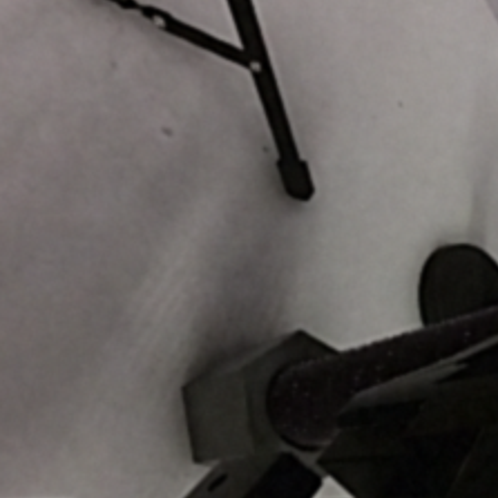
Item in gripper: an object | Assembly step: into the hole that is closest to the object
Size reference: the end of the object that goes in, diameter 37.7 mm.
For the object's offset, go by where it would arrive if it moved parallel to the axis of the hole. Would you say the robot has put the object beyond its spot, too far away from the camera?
No

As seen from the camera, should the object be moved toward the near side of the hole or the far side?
far

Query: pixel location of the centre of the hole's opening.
x=313, y=403

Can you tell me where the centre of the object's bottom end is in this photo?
x=310, y=404

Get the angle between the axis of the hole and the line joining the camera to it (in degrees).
35°

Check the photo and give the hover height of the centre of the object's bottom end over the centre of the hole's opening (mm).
2.6 mm

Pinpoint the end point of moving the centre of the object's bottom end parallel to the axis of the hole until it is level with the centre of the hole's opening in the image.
x=307, y=405

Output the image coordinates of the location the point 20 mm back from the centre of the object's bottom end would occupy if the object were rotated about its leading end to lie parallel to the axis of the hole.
x=340, y=398
